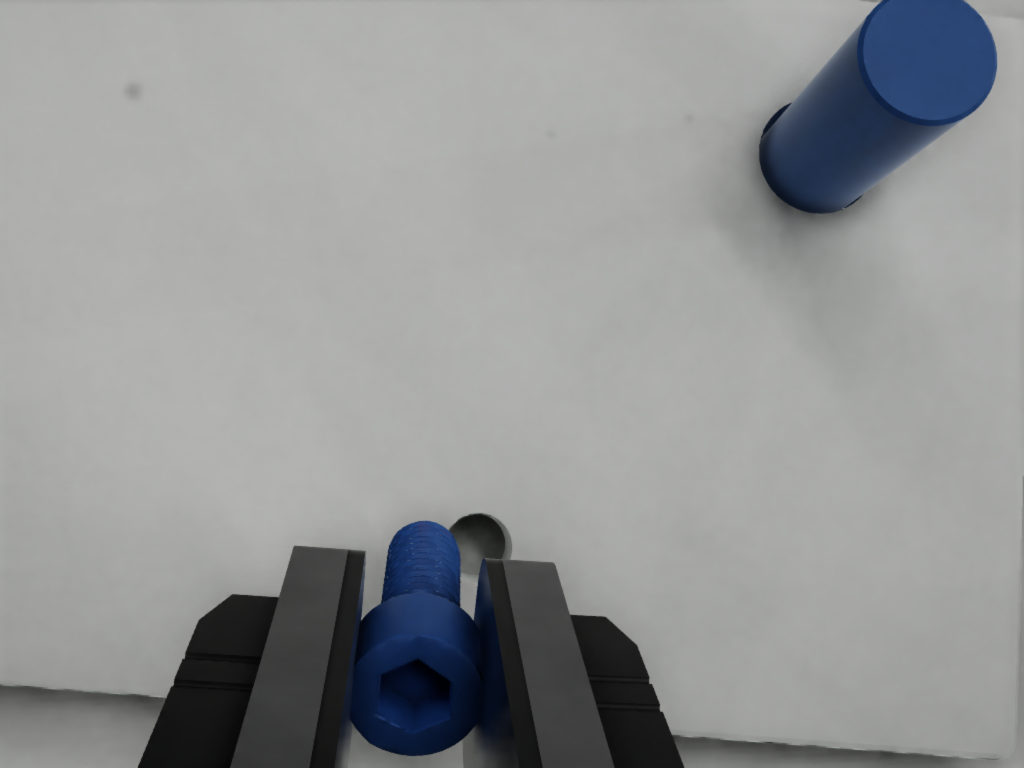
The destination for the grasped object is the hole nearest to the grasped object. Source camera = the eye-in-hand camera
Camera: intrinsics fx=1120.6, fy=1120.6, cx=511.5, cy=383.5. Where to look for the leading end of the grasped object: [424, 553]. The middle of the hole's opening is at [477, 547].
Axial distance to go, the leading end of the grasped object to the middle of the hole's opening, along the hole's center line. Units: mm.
Unclear from nearly end-on: roughly 11 to 27 mm. A look from the side would settle it.
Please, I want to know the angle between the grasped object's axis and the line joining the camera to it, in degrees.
27.0 degrees
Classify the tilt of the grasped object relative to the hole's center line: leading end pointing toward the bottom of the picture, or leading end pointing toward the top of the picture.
Up
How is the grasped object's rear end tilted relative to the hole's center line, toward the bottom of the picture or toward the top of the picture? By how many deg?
Down, 24.6 degrees
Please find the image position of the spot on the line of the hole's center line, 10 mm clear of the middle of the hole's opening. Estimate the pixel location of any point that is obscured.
[480, 550]
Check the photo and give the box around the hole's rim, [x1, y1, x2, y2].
[444, 514, 510, 581]
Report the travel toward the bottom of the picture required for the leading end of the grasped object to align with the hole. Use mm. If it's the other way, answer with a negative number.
0
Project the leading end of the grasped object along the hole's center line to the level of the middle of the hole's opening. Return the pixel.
[426, 546]
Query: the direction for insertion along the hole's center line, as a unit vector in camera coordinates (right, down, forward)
[-0.06, 0.11, 0.99]
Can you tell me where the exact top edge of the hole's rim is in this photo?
[477, 513]
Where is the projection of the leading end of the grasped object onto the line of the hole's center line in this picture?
[484, 554]
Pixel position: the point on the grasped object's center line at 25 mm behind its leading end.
[415, 678]
